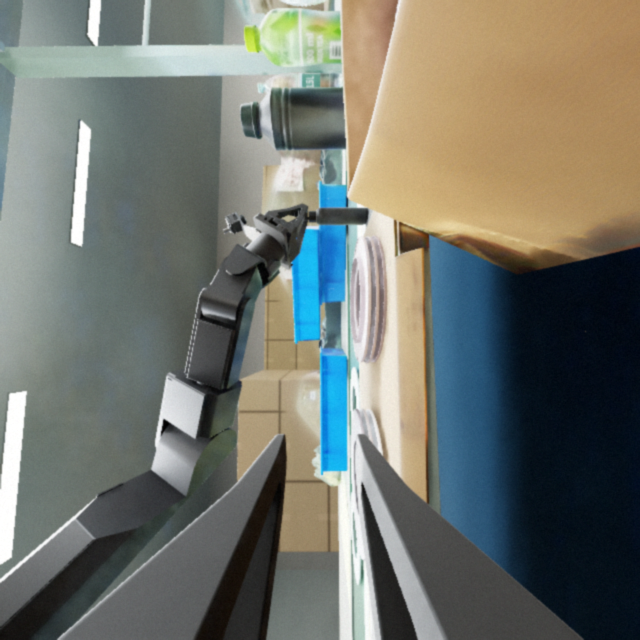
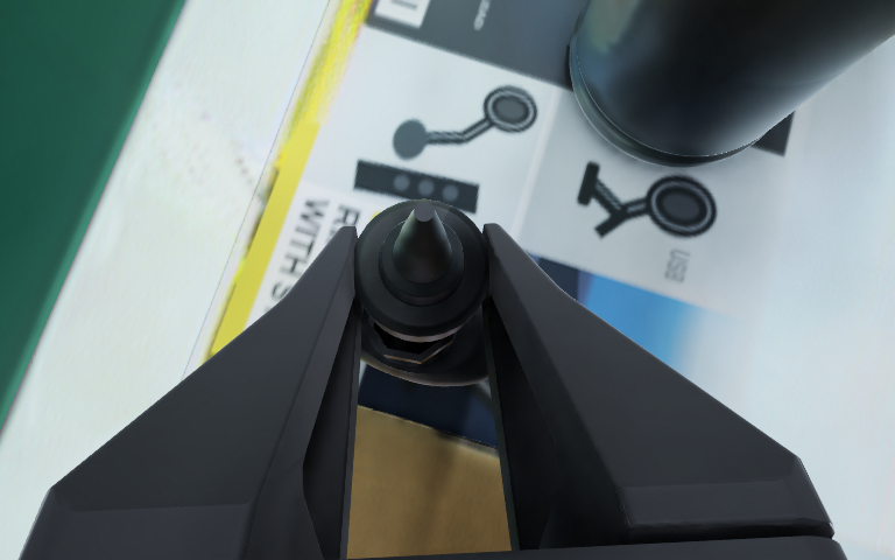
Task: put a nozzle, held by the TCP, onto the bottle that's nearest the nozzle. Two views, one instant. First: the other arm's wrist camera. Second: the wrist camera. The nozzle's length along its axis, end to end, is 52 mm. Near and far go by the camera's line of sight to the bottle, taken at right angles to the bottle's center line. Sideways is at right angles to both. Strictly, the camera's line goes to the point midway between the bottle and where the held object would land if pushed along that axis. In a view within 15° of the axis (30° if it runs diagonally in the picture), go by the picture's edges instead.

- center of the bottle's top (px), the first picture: [308, 216]
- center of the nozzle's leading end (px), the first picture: [307, 213]
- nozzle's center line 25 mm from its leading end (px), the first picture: [294, 213]
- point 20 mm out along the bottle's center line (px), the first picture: [298, 216]
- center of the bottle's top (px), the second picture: [410, 311]
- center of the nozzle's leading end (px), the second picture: [421, 279]
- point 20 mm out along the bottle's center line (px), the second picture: [408, 298]
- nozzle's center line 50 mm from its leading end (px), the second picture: [424, 216]
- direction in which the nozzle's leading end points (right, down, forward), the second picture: [-0.05, 0.16, 0.99]
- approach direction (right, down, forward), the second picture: [-0.04, 0.17, 0.98]
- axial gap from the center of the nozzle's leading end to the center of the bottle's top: 2 mm
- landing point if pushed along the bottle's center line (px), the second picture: [421, 281]
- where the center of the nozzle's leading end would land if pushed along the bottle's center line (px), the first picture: [308, 213]

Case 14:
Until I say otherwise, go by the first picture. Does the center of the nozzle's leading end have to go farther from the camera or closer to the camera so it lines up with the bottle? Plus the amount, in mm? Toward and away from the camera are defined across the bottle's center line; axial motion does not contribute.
closer, 3 mm

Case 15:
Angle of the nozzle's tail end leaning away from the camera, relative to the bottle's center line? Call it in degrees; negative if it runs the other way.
-1

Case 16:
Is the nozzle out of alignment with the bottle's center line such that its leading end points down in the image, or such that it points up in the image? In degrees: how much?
0°

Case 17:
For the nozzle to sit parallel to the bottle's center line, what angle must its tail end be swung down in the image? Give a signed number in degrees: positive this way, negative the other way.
0

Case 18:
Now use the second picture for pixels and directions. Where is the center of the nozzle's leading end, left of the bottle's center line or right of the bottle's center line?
right
